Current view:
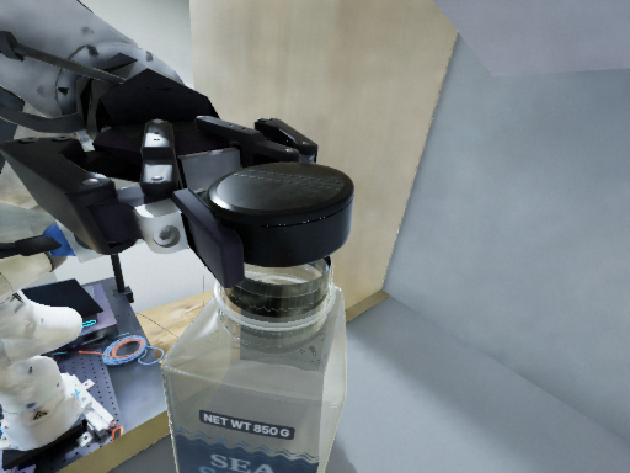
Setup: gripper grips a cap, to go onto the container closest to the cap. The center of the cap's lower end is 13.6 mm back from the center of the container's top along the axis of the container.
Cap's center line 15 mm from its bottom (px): (283, 192)
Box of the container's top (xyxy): [221, 232, 334, 286]
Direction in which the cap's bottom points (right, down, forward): [0.01, 0.83, 0.56]
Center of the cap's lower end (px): (286, 225)
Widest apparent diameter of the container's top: 113 px
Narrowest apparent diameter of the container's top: 53 px
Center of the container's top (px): (280, 254)
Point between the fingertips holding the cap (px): (305, 238)
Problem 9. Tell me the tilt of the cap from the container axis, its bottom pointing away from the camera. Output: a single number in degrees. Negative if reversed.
+10
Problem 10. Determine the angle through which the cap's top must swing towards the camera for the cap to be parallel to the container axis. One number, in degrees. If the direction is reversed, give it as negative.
-10
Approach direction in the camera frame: [-0.14, 0.91, 0.38]
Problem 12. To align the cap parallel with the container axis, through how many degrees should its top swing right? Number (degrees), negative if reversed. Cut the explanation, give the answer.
+10
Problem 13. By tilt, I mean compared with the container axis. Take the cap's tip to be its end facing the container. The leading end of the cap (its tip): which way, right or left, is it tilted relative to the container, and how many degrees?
Right, 10°
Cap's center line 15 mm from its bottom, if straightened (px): (289, 190)
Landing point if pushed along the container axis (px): (283, 254)
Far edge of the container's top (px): (282, 233)
